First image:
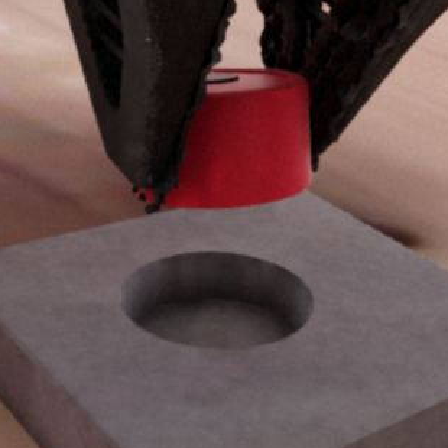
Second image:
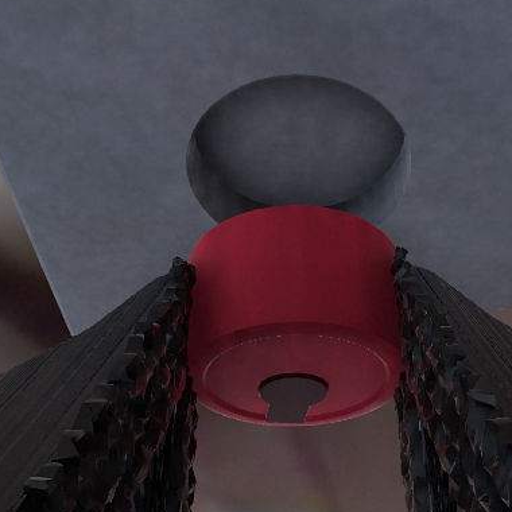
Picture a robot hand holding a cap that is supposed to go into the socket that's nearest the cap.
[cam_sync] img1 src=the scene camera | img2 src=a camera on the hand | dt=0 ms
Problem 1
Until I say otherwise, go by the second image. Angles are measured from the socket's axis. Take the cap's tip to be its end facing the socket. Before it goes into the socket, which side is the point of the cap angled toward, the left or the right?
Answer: It's angled toward the left.

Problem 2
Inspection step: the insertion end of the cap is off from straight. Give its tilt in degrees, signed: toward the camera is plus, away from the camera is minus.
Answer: 10.5°

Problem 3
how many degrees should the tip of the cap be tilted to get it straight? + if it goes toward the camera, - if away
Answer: -10.5°
